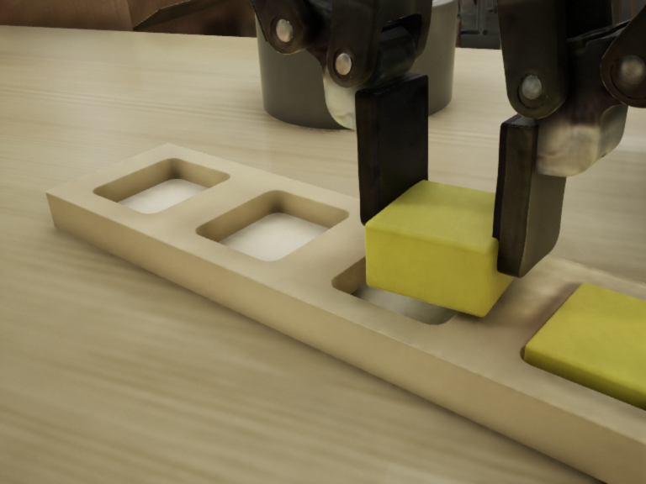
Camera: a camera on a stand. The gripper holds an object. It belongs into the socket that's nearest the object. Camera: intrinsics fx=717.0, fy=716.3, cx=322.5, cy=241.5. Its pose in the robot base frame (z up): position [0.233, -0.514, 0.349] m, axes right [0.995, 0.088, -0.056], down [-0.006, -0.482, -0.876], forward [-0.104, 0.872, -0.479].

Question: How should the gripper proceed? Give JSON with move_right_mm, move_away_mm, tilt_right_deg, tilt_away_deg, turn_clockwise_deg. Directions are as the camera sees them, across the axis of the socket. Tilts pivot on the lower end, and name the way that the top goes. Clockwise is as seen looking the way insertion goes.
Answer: {"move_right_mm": -7.0, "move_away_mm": 2.6, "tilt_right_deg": 0, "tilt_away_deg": -1, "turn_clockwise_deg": 7}

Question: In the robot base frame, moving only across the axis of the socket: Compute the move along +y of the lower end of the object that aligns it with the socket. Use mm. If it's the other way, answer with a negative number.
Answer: 3

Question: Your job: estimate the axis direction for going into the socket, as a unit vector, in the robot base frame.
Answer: [0.00, 0.00, -1.00]

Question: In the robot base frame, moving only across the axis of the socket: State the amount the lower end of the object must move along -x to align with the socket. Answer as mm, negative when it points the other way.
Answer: 7

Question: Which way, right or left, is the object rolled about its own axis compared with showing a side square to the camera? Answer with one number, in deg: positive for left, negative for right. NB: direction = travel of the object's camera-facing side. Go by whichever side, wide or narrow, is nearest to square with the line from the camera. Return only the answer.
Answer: 23
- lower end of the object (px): (448, 274)
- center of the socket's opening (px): (420, 272)
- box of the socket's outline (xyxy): [324, 228, 513, 329]
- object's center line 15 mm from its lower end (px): (450, 220)
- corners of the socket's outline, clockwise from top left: (324, 284), (405, 228), (513, 261), (439, 329)
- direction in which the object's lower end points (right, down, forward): [0.05, 0.89, 0.46]
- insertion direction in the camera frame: [0.06, 0.88, 0.48]
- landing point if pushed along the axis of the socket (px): (448, 278)
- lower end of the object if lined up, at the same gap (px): (420, 267)
